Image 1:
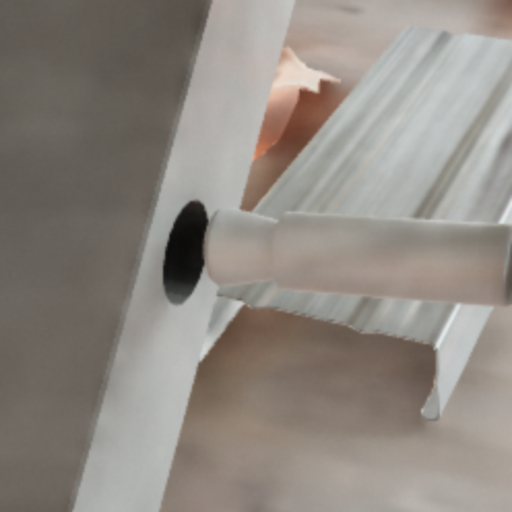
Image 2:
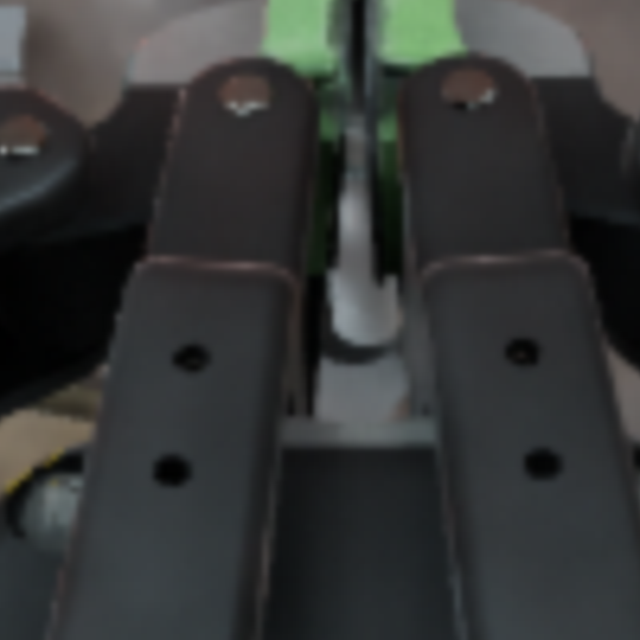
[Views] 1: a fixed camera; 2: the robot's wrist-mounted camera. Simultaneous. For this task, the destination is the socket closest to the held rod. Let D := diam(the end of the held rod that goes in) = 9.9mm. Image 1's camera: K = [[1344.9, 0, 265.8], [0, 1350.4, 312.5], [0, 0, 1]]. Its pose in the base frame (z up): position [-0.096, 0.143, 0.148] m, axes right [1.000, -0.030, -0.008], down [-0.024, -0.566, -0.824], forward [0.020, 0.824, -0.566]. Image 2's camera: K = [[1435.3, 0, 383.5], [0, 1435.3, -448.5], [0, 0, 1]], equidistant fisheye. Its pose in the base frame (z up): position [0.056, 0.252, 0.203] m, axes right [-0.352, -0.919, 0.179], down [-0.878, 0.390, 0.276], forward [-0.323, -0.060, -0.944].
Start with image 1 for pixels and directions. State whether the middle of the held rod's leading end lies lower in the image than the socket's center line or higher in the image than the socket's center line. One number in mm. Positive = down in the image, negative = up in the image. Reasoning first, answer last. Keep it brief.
Leading end at [209, 245], socket at [186, 253]
Gap along the axis ≈ 3.9 mm
Pushed straight in, it lands at [180, 239]
Its miss has a component of 11.8 px up in the image
Scale that way ≈ 7.95 px/mm
Offset = 11.8 / 7.95 = 1.5 mm
Answer: -1.5
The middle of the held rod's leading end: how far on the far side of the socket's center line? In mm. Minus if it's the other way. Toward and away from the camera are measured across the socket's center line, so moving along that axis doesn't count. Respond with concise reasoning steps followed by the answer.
Image 1: leading end at [209, 245], socket at [186, 253]
Image 2: leading end at [367, 326], socket at [353, 331]
Let g be the gap along the axis, d the offset away from image 1's camera, and s the offset downward in image 1
s ≈ -1.5 mm
In image 1 it looks 2.6 mm out along the axis: 0.92 g + 0.38 d = 2.6
In image 2 it looks 2.0 mm across the axis (right is positive): -0.92 d + 0.39 s = 2.0
Solving: g = 4.0 mm, d = -2.8 mm
Answer: -2.8
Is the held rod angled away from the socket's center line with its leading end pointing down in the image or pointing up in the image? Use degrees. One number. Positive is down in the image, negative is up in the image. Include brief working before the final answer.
Leading end at [209, 245]
20 mm back along its center line: [365, 256]
If it were straight, that would be at [361, 278]
The difference has a component of 22.0 px up in the image
At about 8.4 px/mm, that's 22.0 / 8.4 = 2.6 mm
Its rear end leans asin(2.6 / 20) = 7° that way, so its leading end points down in the image
Answer: 7
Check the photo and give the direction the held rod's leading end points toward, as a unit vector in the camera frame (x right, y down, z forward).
[-0.94, -0.08, 0.32]
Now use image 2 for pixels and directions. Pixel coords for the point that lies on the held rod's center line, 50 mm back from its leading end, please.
[363, 82]
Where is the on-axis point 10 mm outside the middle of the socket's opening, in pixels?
[356, 285]
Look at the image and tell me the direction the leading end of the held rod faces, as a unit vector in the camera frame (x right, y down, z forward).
[0.00, 0.92, 0.38]
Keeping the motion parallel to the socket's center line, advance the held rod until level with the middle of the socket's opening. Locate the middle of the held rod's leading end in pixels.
[366, 344]
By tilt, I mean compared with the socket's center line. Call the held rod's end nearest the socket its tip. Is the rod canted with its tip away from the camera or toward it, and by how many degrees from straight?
Tip away from the camera, 7°
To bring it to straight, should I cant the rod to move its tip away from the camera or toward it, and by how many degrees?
Tip toward the camera, 7°
